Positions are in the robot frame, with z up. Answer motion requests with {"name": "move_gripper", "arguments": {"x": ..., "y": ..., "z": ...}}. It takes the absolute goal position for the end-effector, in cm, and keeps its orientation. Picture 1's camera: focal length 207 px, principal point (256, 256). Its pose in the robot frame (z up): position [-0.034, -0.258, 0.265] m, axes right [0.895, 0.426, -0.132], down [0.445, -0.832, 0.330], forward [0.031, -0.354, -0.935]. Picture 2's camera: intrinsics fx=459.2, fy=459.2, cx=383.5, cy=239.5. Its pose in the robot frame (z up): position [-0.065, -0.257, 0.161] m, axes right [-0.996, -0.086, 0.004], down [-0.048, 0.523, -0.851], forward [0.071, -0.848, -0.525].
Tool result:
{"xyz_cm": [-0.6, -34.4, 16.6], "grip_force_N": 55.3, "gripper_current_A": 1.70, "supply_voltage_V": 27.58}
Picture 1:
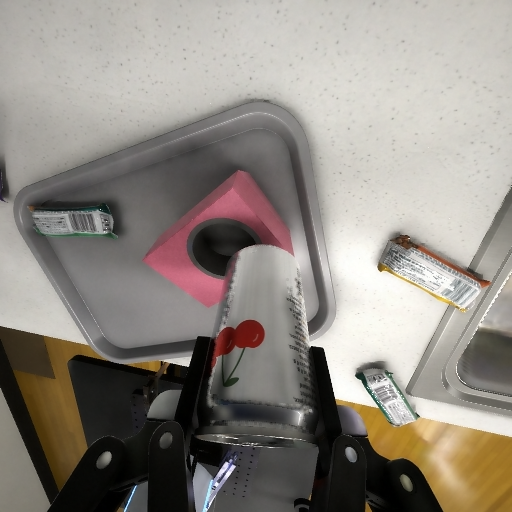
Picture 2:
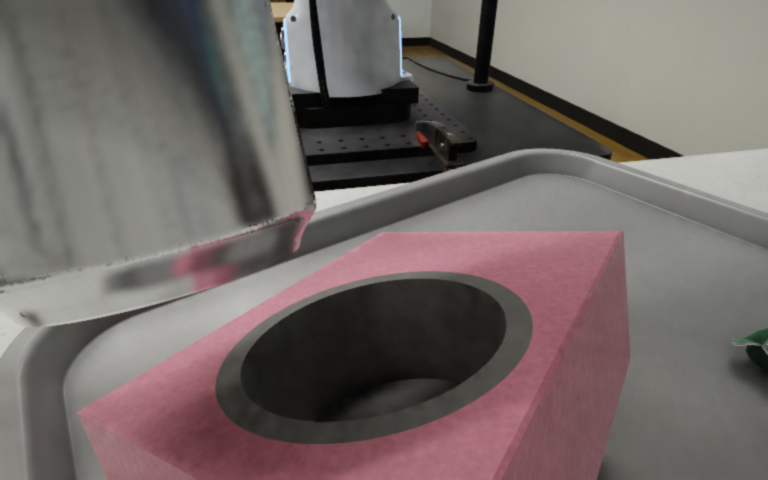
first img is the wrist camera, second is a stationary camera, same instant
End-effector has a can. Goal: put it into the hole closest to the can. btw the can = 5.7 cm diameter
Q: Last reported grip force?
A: 55.3 N
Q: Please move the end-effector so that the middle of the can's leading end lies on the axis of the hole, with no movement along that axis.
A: {"name": "move_gripper", "arguments": {"x": -3.5, "y": -36.6, "z": 16.7}}
